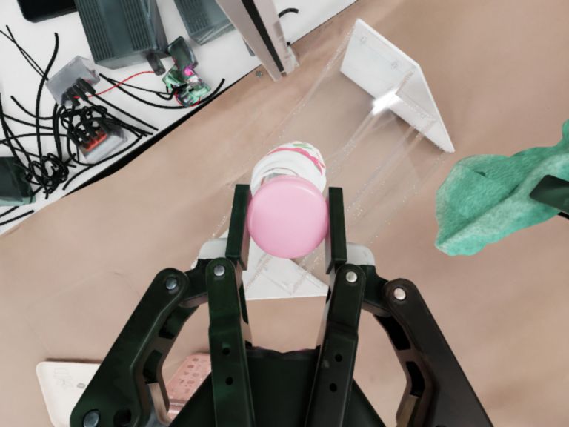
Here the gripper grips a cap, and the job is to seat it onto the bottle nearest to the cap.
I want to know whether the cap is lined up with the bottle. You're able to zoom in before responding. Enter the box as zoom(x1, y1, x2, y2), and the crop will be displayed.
zoom(230, 100, 390, 260)
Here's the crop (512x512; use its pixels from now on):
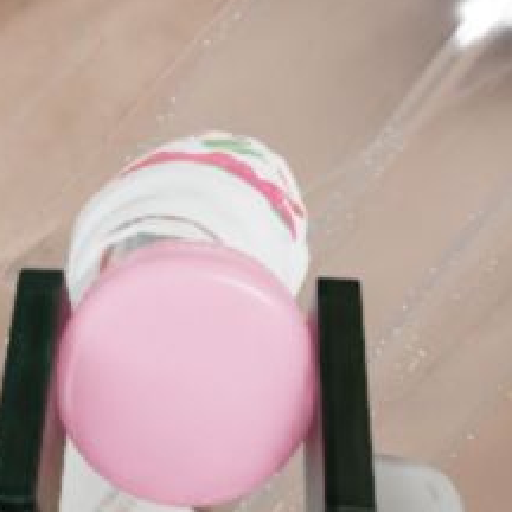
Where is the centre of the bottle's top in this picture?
[152, 314]
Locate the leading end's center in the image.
[187, 360]
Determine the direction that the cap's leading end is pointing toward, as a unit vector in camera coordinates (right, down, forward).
[0.03, -0.26, 0.97]
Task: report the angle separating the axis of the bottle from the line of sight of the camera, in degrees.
13.6
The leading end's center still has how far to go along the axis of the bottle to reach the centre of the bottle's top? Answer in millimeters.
Can't tell exactly when looking along the axis: probably 14 to 32 mm. A look from the side would help.
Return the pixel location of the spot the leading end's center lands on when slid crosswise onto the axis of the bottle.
[132, 344]
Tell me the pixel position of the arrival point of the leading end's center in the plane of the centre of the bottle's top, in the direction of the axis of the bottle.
[200, 328]
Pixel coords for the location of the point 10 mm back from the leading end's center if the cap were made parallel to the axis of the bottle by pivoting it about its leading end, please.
[181, 376]
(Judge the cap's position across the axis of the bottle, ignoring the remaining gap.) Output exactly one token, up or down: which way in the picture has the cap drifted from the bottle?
down
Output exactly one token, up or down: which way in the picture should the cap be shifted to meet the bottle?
up
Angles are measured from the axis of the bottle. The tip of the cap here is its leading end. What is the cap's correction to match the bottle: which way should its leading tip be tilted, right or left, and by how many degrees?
Right, 4.4 degrees
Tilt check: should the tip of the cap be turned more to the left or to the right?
right
